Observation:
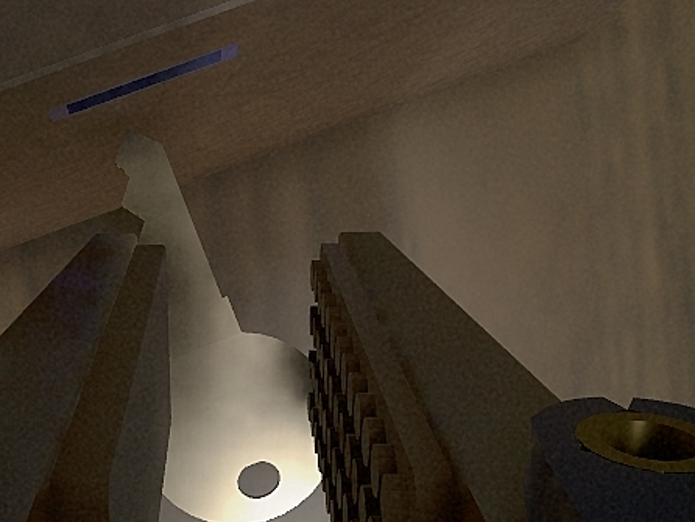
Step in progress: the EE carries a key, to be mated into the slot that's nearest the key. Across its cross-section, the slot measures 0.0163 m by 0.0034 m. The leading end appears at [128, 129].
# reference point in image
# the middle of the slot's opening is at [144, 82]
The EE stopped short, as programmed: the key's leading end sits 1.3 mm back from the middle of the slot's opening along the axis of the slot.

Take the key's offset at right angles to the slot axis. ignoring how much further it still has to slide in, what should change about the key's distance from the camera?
make it closer
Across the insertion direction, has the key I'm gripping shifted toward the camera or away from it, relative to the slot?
It has shifted away from the camera.
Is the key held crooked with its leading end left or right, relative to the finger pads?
Left
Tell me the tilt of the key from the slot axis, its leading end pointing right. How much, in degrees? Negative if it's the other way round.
0
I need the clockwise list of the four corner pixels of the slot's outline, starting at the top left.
[64, 105], [220, 49], [220, 60], [69, 114]
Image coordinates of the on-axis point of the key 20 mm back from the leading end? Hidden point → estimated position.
[191, 300]
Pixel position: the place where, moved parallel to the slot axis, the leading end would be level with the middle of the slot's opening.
[124, 118]
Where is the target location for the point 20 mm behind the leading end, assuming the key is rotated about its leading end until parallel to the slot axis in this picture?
[191, 300]
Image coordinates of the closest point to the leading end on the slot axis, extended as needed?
[148, 95]
